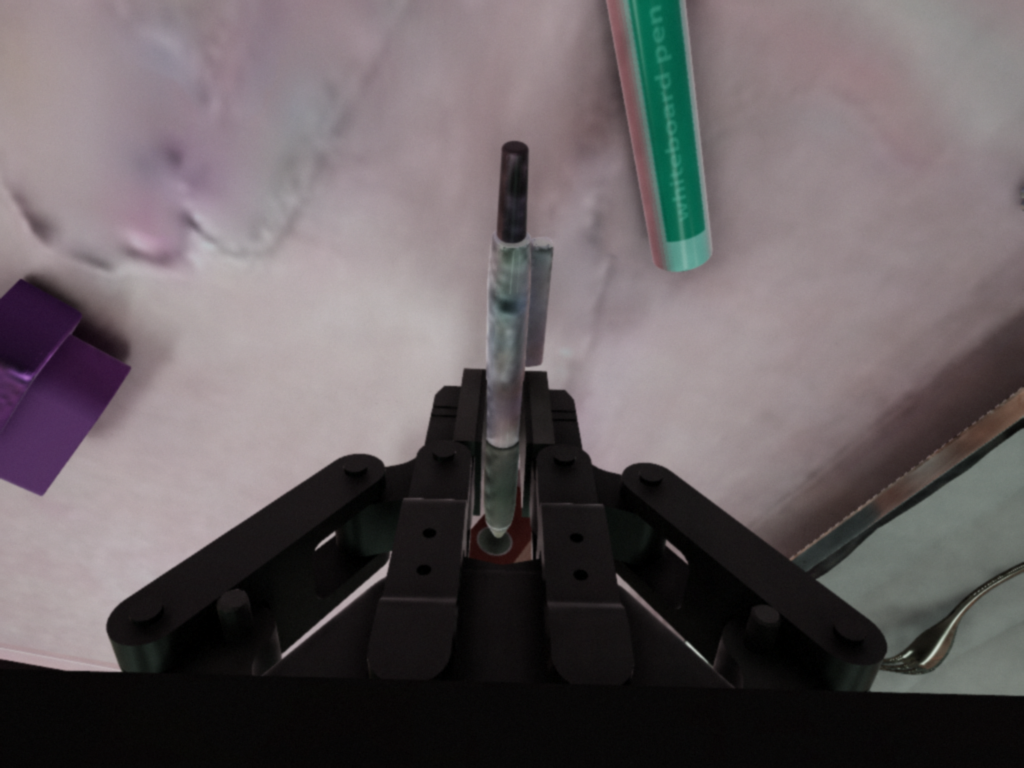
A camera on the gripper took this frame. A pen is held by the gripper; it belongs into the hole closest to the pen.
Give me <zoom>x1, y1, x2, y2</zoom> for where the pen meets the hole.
<zoom>450, 460, 570, 580</zoom>
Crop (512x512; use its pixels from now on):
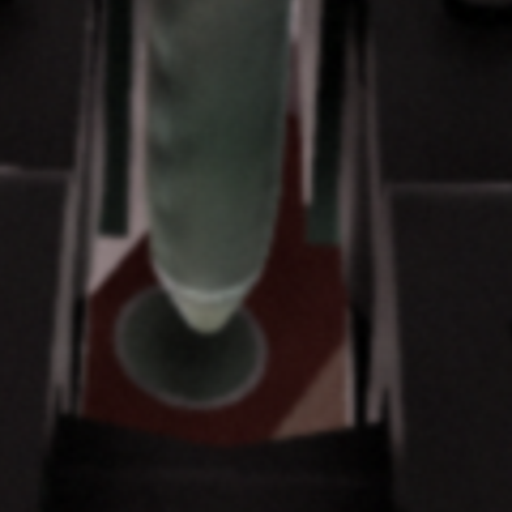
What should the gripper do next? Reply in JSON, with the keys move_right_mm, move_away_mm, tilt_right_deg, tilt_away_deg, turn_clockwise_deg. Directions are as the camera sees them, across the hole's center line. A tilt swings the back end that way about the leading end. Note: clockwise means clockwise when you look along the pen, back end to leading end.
{"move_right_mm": -0.6, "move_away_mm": 0.5, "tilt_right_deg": 8, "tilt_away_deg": 9, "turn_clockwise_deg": 0}
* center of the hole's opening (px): (190, 344)
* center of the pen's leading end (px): (206, 317)
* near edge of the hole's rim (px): (174, 397)
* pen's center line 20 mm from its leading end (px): (211, 174)
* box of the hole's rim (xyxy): [123, 289, 257, 400]
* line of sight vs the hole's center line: 39°
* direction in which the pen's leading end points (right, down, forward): [-0.04, 0.69, 0.72]
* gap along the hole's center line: 4 mm
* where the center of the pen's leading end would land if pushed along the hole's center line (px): (196, 350)
